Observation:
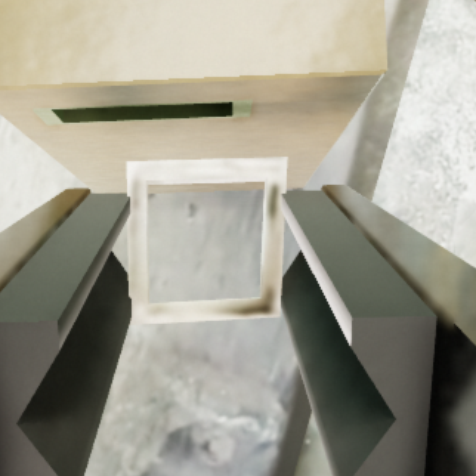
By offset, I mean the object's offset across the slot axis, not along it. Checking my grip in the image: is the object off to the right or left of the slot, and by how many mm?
Right, 11 mm
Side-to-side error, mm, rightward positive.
11 mm
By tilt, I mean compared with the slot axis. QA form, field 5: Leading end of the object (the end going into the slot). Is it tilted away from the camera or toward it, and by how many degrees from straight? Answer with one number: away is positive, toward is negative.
-2°
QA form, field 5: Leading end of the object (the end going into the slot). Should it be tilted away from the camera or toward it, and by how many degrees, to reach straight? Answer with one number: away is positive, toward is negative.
2°
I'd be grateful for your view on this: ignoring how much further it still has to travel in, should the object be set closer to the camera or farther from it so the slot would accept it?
farther
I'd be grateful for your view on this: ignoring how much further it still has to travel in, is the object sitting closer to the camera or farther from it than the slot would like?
closer
